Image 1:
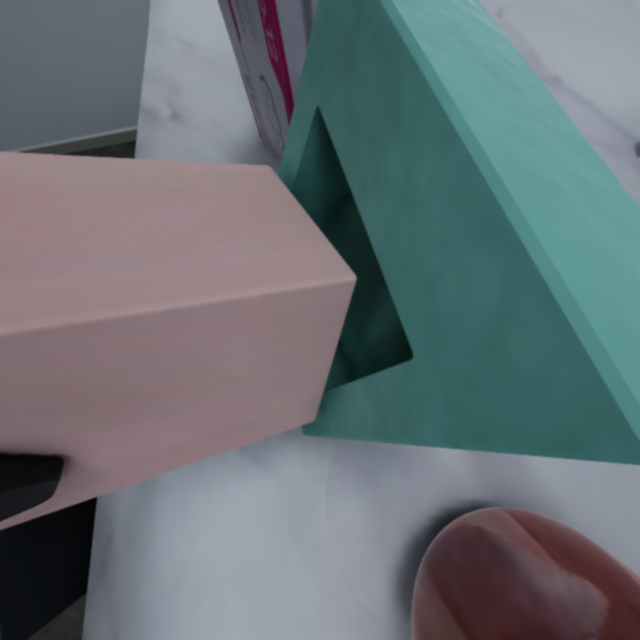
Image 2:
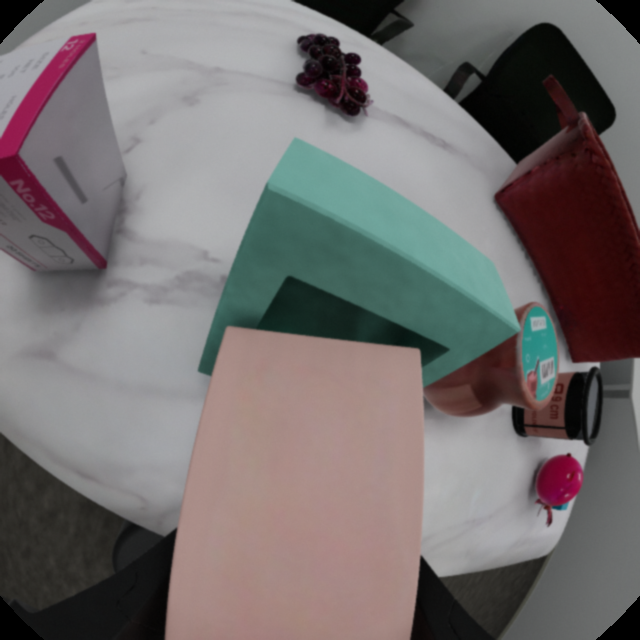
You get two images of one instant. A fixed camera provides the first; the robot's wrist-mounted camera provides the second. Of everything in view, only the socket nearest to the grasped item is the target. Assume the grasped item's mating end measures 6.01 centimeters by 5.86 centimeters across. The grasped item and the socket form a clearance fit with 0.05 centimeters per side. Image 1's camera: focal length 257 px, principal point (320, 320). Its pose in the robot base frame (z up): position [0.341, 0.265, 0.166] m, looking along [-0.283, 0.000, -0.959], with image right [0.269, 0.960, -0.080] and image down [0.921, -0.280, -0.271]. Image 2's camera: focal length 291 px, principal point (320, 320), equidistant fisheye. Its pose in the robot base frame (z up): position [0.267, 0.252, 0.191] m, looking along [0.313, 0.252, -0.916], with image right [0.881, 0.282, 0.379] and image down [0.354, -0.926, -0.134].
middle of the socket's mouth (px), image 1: (311, 284)
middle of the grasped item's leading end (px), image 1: (293, 295)
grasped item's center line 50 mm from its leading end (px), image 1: (105, 324)
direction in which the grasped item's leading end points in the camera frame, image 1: [0.91, -0.18, 0.37]
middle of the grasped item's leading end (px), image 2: (319, 376)
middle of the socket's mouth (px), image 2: (333, 360)
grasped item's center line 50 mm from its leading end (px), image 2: (303, 511)
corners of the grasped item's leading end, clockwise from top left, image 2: (226, 324), (422, 346), (378, 407), (253, 392)
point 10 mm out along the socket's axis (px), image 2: (331, 385)
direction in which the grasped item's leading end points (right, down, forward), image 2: [0.10, -0.81, 0.57]
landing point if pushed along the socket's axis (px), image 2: (320, 369)
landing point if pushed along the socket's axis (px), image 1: (302, 295)
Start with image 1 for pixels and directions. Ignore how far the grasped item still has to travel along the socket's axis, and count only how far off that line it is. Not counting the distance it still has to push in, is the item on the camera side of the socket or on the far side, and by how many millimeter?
On the far side, 8 mm.
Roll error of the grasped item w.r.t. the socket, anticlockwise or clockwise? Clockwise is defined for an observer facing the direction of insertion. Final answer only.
anticlockwise
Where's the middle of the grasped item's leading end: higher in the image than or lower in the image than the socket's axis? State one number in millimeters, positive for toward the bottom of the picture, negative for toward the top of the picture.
3
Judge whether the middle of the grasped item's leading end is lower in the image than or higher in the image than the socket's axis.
lower
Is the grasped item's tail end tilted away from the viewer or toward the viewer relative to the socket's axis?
away
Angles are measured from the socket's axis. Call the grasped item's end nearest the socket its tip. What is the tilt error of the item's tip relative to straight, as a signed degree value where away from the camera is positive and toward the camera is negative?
-2°
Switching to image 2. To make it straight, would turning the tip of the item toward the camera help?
No
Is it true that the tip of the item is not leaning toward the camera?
No
